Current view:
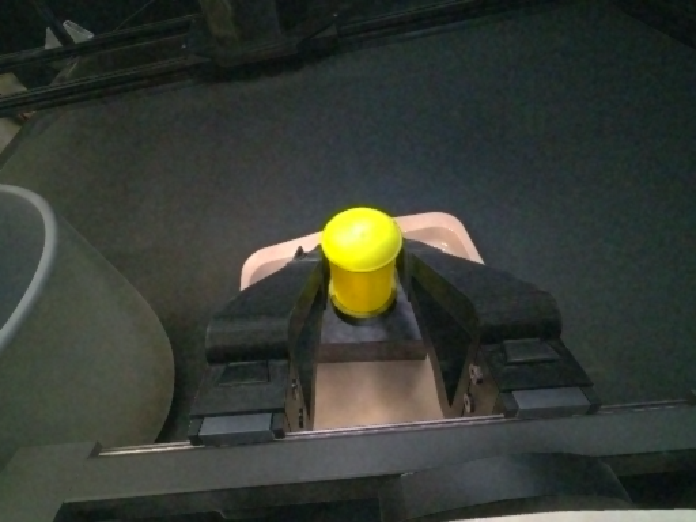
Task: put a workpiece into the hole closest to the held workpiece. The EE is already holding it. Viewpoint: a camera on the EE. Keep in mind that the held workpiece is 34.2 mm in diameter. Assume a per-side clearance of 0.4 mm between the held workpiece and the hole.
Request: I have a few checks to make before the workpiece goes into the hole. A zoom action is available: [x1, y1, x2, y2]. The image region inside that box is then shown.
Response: [280, 160, 450, 330]
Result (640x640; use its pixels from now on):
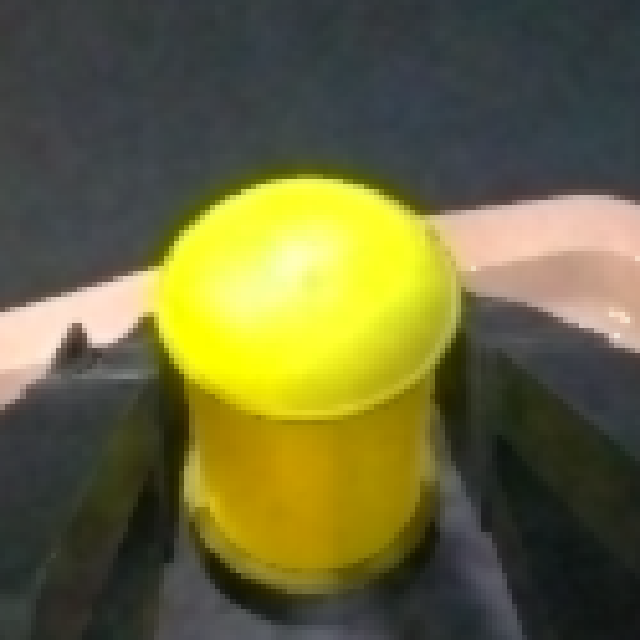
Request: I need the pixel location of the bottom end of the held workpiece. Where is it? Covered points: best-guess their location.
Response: [311, 479]
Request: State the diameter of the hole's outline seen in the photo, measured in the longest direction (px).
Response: 254
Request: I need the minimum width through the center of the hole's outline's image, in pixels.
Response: 221
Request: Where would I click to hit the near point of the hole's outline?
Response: [335, 625]
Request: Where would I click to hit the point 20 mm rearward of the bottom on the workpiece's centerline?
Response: [309, 398]
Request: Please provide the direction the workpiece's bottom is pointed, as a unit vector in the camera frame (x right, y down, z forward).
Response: [0.05, 0.57, 0.82]
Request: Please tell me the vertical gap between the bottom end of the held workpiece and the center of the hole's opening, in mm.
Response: 4
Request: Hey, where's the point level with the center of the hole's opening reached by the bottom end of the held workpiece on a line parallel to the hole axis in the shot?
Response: [314, 496]
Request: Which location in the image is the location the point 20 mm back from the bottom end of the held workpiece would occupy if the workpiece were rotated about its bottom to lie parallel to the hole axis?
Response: [296, 395]
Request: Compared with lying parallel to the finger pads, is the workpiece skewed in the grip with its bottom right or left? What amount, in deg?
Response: 1° right
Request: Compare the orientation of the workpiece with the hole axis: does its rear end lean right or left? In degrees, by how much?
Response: 4° right
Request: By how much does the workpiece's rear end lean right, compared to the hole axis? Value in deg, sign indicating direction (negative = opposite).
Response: +4
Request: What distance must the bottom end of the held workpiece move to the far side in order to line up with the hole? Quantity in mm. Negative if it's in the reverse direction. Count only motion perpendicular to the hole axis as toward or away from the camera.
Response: -2
